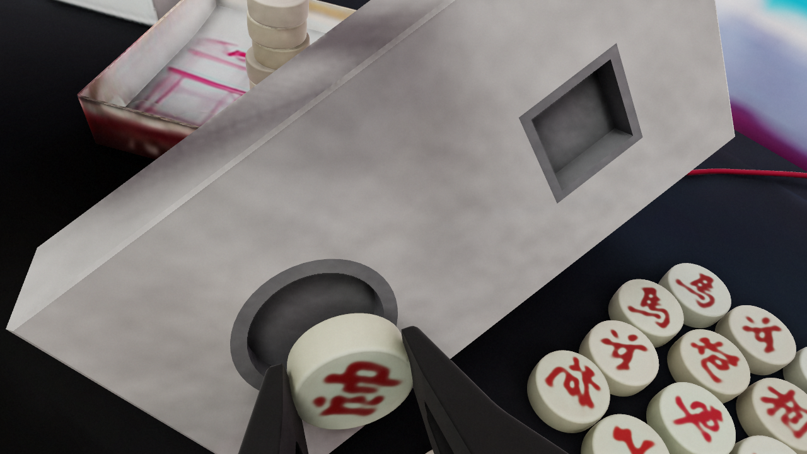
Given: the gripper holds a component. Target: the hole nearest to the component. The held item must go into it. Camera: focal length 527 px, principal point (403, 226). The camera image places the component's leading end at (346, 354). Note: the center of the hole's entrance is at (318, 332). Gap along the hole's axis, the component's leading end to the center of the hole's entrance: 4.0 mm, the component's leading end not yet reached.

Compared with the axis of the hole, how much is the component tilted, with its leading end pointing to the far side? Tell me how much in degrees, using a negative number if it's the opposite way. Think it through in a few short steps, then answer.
Leading end at (346, 354)
10 mm back along its center line: (355, 390)
If it were straight, that would be at (360, 384)
The difference has a component of 3.4 px to the far side
At about 3.33 px/mm, that's 3.4 / 3.33 = 1.0 mm
Its back end leans asin(1.0 / 10) = 6° that way, so its leading end points to the near side
Answer: -6
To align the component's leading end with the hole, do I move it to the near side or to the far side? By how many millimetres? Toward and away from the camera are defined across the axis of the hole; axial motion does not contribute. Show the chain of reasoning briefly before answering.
Leading end at (346, 354), hole at (318, 332)
Gap along the axis ≈ 4.0 mm
Pushed straight in, it lands at (341, 343)
Its miss has a component of 18.7 px to the far side
Scale that way ≈ 3.33 px/mm
Offset = 18.7 / 3.33 = 5.6 mm
Answer: Near side, 5.6 mm
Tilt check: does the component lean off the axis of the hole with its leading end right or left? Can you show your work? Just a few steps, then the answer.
Leading end at (346, 354)
10 mm back along its center line: (355, 390)
If it were straight, that would be at (360, 384)
The difference has a component of 6.7 px left
At about 4.88 px/mm, that's 6.7 / 4.88 = 1.4 mm
Its back end leans asin(1.4 / 10) = 8° that way, so its leading end points right
Answer: Right
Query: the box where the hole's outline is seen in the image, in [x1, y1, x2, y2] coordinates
[246, 272, 384, 387]
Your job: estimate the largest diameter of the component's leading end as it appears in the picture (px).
119 px
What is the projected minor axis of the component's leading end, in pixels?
77 px
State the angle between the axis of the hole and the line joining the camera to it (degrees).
41°
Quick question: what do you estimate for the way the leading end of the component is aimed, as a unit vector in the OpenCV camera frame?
[-0.27, -0.57, 0.77]
